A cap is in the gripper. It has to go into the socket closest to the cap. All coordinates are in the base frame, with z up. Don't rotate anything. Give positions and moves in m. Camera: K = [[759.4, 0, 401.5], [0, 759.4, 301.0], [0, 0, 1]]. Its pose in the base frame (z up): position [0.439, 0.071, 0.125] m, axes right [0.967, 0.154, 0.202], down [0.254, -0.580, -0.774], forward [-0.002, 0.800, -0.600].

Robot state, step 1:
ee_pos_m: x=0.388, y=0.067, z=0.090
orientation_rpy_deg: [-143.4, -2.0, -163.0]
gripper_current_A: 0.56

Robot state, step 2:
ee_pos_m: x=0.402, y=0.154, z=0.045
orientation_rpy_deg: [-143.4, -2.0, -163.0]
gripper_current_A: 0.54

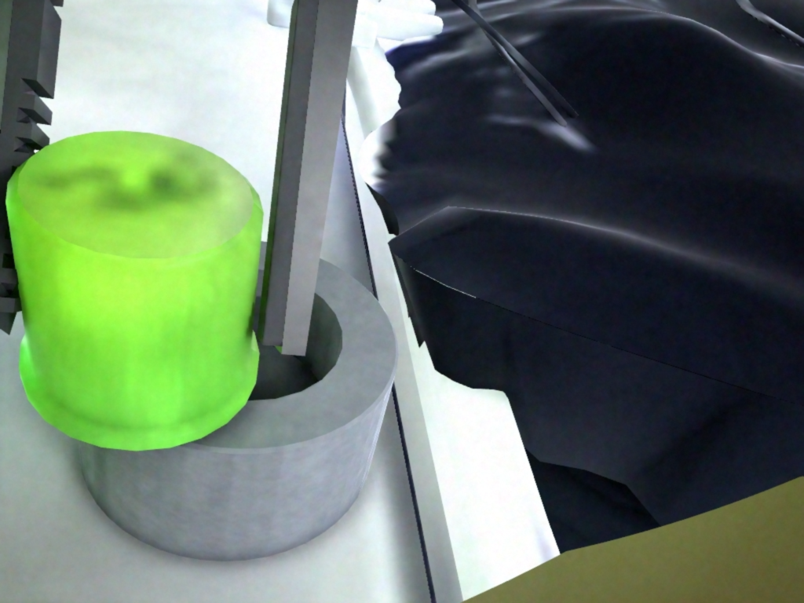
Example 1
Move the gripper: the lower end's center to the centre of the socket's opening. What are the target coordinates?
x=0.413, y=0.172, z=0.042

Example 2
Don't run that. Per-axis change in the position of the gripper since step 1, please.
x=0.014, y=0.087, z=-0.045

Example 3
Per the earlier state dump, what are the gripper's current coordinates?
x=0.402, y=0.154, z=0.045
